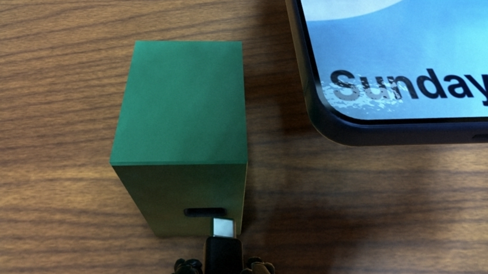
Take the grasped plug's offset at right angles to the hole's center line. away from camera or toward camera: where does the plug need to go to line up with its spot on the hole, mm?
away from camera, 1.7 mm
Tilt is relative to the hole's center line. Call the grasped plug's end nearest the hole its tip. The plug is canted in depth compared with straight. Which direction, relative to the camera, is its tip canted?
Away from the camera
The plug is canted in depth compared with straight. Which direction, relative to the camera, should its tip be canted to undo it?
Toward the camera
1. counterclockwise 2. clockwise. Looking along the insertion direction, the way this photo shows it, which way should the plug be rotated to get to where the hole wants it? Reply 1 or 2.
1
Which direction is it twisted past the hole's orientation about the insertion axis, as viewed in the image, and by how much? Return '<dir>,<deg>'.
clockwise,15
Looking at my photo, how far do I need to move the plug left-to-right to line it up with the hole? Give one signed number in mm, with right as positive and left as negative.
-5.7 mm
